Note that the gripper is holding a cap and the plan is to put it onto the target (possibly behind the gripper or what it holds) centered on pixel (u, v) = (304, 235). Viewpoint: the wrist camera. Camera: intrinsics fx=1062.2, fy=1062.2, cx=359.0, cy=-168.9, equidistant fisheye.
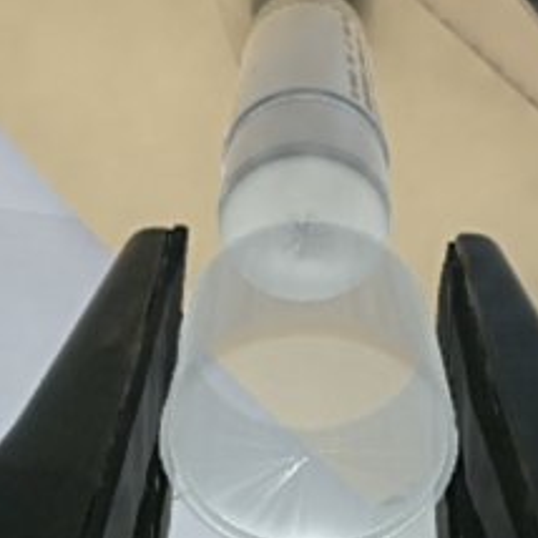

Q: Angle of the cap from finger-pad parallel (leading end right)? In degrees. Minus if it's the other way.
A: -0.1
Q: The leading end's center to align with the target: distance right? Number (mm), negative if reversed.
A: -0.4
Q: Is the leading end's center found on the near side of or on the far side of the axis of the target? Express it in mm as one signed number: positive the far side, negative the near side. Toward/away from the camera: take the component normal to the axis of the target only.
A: -2.1
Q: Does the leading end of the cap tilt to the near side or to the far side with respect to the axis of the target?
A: far side
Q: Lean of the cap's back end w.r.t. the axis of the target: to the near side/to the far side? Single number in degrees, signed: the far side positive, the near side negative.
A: -5.6
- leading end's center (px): (307, 330)
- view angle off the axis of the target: 26.4°
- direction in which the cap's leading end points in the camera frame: [-0.05, 0.02, 1.00]
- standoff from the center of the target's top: 27.3 mm
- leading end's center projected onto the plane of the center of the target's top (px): (307, 221)
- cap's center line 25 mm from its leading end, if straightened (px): (307, 476)
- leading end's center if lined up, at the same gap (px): (303, 346)
